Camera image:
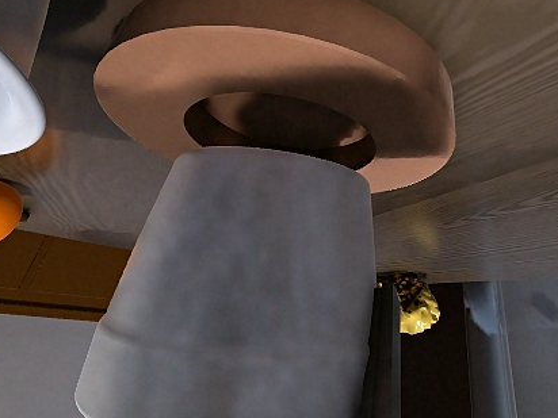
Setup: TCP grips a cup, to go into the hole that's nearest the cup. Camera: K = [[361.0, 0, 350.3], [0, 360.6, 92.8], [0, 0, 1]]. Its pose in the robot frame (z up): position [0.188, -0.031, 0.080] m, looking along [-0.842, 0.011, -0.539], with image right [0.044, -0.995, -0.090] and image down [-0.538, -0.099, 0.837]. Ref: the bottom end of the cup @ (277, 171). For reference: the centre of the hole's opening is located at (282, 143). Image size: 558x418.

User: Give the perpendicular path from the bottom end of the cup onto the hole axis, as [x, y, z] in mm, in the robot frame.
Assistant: [-4.3, 1.3, 0.0]

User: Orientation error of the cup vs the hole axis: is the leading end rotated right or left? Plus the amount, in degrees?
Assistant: left, 1.5°

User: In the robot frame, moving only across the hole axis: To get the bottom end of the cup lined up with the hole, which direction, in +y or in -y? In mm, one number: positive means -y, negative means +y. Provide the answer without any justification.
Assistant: -1.3

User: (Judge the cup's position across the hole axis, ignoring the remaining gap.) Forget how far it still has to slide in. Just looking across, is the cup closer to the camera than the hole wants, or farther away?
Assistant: closer

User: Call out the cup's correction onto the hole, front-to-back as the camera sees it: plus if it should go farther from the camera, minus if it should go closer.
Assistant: +4.4 mm

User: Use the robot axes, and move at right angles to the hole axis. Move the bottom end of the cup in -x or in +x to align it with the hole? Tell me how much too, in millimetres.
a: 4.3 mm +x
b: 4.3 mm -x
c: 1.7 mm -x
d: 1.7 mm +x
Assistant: b

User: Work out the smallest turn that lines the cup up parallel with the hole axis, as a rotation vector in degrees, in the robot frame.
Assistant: [0, 8, 0]

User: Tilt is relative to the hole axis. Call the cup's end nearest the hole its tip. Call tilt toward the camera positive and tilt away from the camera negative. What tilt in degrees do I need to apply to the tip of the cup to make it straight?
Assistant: -8.2°

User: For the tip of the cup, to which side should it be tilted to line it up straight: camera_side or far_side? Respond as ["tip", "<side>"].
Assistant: ["tip", "far_side"]

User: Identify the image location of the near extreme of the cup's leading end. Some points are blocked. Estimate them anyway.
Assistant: (282, 148)

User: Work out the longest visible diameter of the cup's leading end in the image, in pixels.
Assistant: 191 px

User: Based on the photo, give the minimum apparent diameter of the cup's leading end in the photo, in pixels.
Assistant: 37 px

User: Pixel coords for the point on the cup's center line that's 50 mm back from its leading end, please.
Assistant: (249, 324)

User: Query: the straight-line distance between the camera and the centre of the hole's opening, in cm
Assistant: 15.2 cm

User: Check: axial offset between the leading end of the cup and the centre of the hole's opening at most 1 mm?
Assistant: no

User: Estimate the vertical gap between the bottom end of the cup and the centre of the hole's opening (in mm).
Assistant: 13.3 mm

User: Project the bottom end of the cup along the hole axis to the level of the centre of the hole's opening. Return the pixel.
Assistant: (284, 139)

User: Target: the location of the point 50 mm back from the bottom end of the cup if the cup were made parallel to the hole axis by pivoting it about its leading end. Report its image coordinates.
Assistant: (245, 327)
